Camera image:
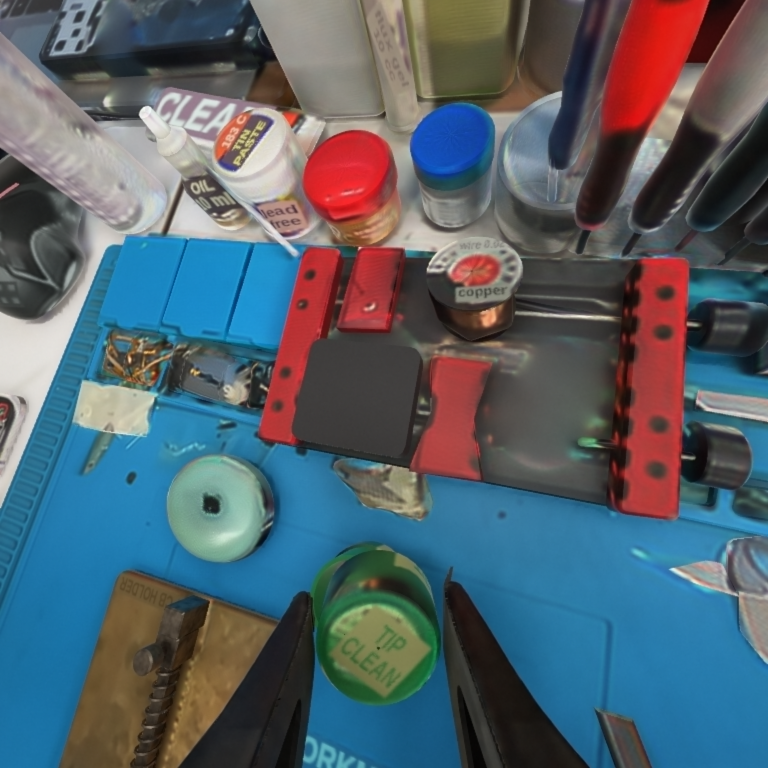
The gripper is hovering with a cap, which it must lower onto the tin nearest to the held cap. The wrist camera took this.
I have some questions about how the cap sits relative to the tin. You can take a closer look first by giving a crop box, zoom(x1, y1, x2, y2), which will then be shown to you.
zoom(250, 450, 500, 700)
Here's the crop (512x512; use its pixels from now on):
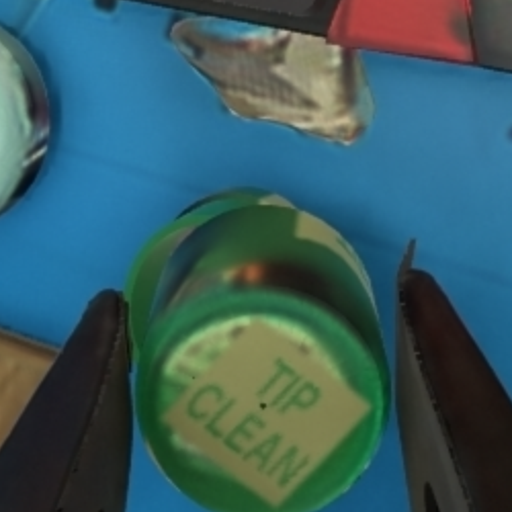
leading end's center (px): (264, 314)
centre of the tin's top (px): (204, 311)
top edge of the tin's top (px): (206, 213)
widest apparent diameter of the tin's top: 202 px
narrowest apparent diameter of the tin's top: 169 px
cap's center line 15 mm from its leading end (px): (263, 393)
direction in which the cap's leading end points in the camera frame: [-0.01, -0.01, 1.00]
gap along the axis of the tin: 7 mm
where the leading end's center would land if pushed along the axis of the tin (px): (277, 299)
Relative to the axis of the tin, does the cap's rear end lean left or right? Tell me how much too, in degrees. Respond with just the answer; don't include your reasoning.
right, 14°
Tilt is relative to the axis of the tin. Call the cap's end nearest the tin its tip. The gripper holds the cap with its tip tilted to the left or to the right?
The tip is tilted to the left.
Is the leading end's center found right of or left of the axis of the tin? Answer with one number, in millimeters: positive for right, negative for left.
11
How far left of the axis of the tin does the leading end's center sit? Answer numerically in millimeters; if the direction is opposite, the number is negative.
-11
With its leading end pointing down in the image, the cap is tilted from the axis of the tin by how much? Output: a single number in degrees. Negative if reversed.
-15
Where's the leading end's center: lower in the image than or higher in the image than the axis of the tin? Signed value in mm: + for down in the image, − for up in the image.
-2
